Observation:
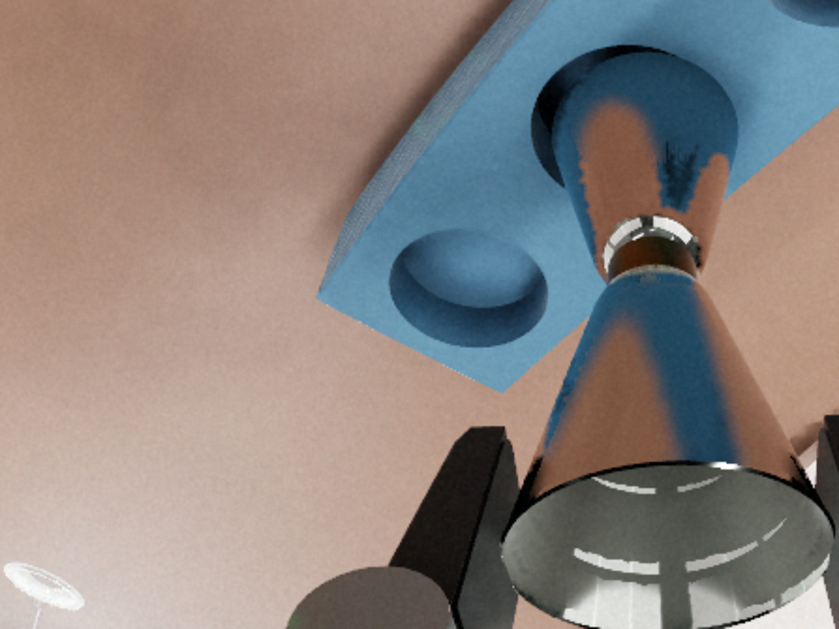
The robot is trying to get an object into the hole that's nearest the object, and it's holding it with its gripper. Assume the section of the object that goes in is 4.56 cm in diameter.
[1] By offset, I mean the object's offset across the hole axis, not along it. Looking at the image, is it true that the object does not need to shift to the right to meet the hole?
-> Yes
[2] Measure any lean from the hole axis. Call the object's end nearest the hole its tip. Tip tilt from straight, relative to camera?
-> 3° away from the camera.
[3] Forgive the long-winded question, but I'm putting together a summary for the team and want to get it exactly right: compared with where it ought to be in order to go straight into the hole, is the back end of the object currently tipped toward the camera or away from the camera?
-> Toward
